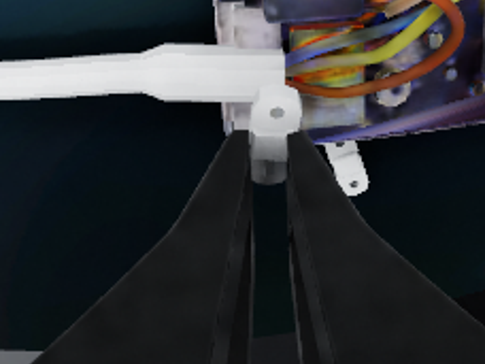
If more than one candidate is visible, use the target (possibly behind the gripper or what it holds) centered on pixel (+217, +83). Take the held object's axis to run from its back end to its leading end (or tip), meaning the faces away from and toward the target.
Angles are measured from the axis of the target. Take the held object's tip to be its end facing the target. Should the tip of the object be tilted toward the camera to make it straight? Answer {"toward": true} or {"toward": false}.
{"toward": false}
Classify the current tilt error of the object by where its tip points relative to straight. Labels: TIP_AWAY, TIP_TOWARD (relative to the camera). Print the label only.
TIP_TOWARD
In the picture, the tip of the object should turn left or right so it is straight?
left
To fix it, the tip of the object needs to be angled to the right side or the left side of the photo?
It needs to be angled to the left side.
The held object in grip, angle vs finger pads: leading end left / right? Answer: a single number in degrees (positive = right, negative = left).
0
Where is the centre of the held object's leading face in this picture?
[271, 131]
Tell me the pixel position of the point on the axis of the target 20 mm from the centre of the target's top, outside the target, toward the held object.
[218, 128]
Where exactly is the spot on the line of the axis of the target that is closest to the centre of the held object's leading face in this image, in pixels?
[219, 135]
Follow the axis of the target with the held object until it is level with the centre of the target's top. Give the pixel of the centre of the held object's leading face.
[261, 80]
